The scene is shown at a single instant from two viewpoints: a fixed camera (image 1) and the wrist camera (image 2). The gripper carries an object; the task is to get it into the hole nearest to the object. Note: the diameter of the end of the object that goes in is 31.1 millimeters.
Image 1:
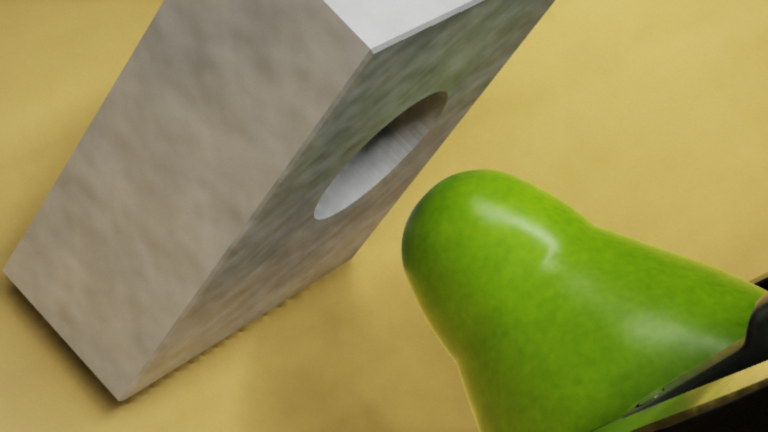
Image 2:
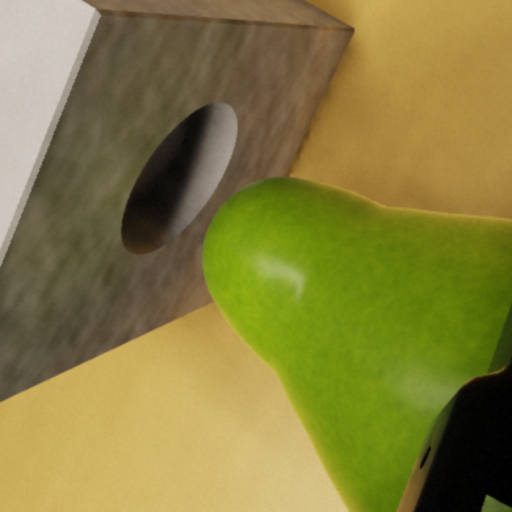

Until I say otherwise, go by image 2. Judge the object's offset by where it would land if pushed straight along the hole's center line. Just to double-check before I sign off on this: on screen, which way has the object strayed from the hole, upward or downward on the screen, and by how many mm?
Downward, 1.6 mm

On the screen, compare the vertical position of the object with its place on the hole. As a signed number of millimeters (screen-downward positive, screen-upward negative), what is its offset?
+1.6 mm

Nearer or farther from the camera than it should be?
nearer

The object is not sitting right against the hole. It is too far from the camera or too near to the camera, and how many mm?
Too near to the camera, by 1.8 mm.
